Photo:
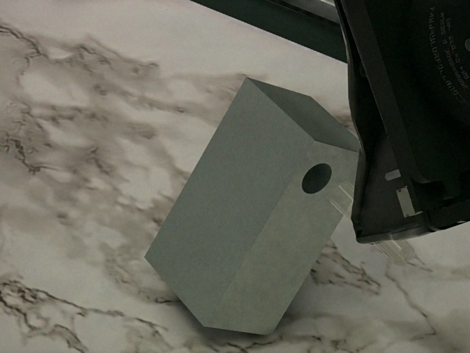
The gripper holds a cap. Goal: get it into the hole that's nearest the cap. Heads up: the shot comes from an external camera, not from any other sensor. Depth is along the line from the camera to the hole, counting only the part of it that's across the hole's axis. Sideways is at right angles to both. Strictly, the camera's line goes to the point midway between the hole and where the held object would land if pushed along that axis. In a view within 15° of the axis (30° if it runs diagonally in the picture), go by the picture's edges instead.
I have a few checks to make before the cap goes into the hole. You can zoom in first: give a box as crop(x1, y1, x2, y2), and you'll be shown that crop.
crop(270, 130, 370, 230)
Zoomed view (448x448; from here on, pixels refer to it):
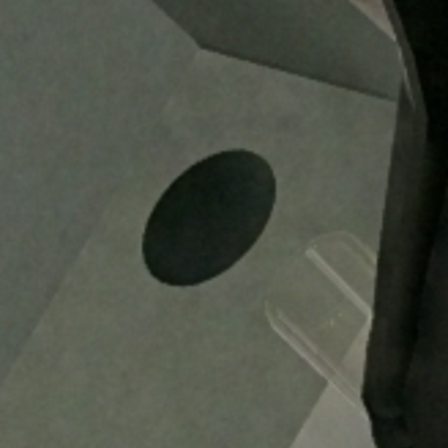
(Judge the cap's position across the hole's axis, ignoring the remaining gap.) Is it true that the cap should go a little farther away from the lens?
No
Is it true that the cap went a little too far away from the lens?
Yes
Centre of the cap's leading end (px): [316, 282]
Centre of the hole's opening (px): [209, 218]
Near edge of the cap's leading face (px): [288, 255]
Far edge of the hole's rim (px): [246, 253]
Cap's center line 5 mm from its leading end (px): [349, 315]
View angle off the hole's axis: 51 degrees
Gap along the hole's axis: 9.1 mm
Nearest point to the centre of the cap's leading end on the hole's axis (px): [269, 276]
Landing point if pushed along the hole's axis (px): [255, 224]
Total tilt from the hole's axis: 1 degree
